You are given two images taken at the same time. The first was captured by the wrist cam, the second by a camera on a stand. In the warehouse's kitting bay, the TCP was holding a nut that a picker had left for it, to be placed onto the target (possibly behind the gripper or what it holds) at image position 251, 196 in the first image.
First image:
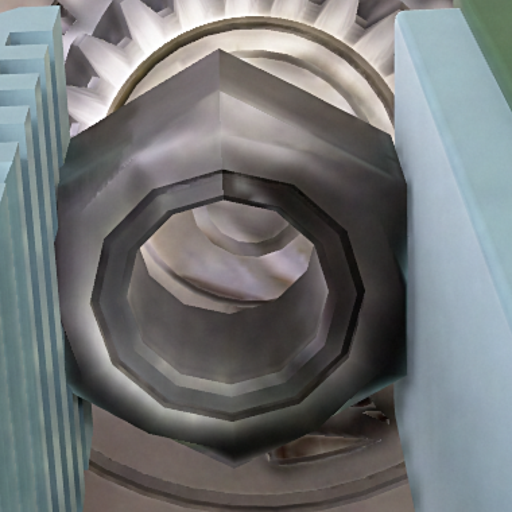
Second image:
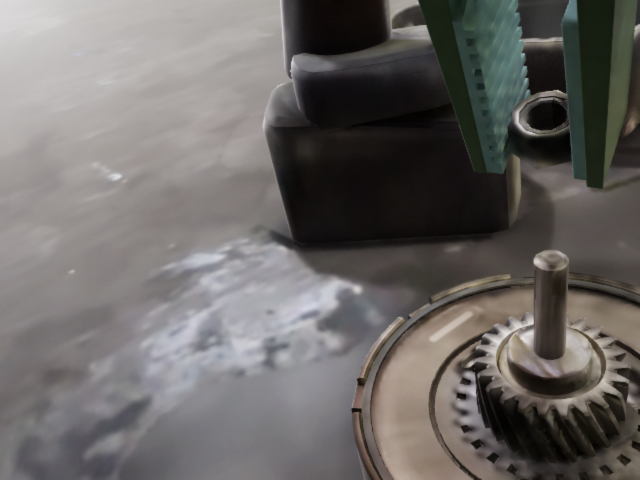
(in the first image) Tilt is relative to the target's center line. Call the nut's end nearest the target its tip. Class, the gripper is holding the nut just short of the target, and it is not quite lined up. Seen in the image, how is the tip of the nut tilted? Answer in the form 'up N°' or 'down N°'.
up 18.2°

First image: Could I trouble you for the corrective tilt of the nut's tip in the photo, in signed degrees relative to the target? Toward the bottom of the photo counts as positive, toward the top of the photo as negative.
+18.2°

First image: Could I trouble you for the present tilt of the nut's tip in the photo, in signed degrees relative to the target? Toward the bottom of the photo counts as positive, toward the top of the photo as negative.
-18.2°

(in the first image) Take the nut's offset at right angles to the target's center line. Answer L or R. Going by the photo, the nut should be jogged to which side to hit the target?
R

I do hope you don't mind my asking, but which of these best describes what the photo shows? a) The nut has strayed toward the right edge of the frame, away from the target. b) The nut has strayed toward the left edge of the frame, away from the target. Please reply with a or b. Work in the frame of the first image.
b

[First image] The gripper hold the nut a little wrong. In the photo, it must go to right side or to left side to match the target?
Right side
